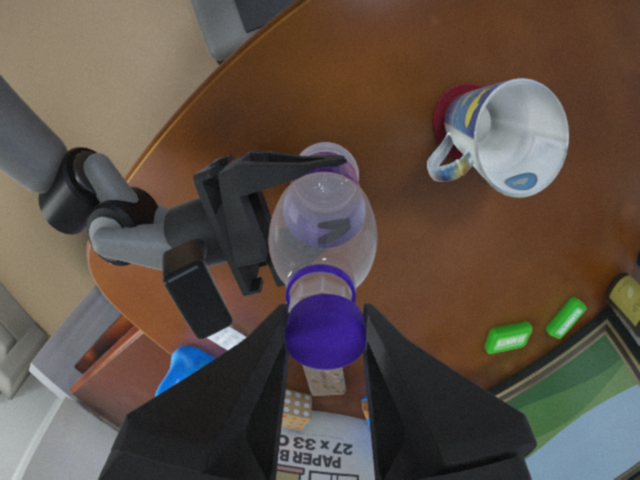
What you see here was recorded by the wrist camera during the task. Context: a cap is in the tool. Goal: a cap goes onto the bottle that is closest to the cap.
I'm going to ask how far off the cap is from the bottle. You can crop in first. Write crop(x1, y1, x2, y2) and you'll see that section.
crop(230, 240, 380, 390)
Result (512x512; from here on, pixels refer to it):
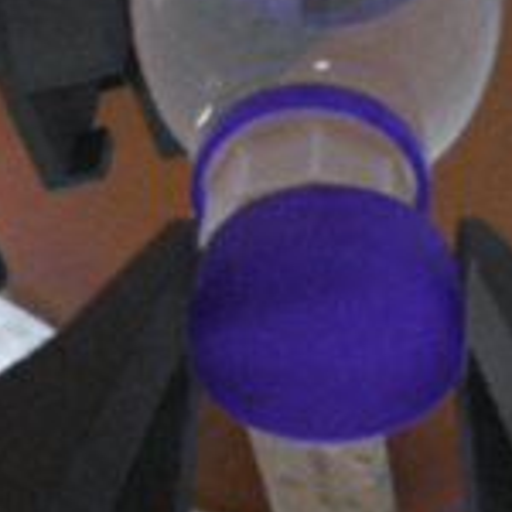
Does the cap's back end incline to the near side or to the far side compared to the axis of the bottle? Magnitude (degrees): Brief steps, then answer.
If it were straight, the cap would be seen about 44° from end-on
It's seen about 41° from end-on
Its back end leans 44 - 41 = 3° to the near side, so its leading end points to the far side
Final answer: Near side, 3 deg
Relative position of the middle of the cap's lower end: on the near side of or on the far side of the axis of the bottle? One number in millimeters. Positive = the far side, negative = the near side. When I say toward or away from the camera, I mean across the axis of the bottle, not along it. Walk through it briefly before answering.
Leading end at (326, 288), bottle at (307, 254)
Gap along the axis ≈ 2.6 mm
Pushed straight on, it lands at (327, 272)
Its miss has a component of 17.2 px to the far side
Scale that way ≈ 6.43 px/mm
Offset = 17.2 / 6.43 = 2.7 mm
Final answer: 2.7
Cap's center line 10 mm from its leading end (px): (326, 350)
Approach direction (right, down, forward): [0.03, -0.47, 0.88]
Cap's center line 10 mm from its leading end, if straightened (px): (325, 353)
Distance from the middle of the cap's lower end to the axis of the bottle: 3.5 mm
